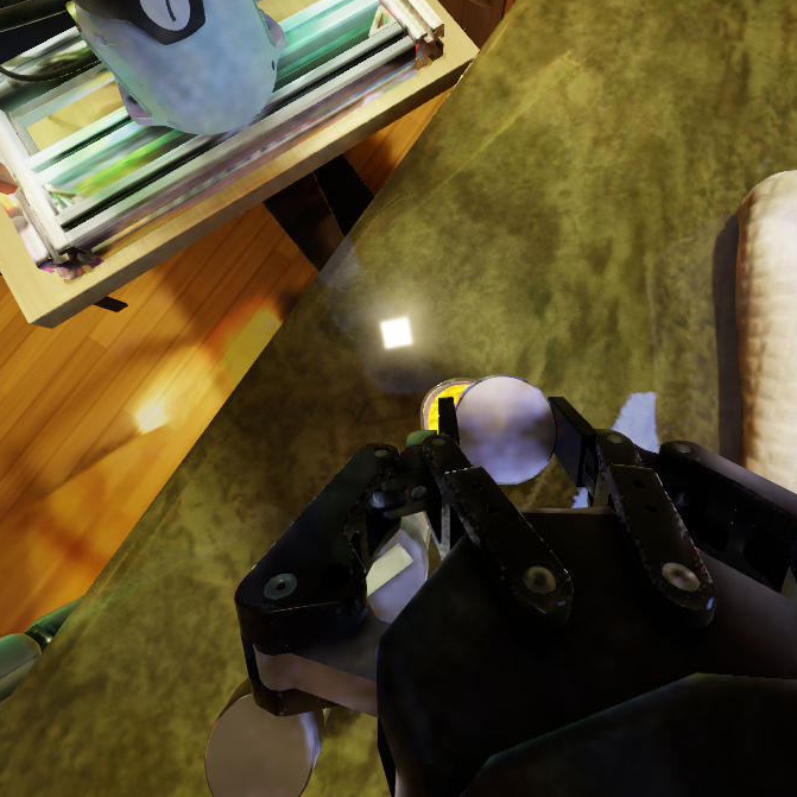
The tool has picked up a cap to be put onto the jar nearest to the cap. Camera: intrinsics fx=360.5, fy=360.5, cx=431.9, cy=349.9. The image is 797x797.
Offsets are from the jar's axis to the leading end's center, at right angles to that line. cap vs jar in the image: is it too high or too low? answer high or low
low
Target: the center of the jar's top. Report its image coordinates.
[465, 421]
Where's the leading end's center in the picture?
[499, 426]
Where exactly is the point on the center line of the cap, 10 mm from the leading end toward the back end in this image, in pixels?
[502, 426]
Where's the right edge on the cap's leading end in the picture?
[550, 426]
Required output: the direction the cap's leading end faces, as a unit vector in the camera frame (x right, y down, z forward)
[0.05, 0.18, 0.98]
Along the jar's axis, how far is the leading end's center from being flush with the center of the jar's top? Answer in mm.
Unclear when looking along the axis: about 0 to 11 mm. A side view would settle it.
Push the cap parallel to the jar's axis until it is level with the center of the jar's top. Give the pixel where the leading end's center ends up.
[498, 426]
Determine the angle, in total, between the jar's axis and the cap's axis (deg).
3
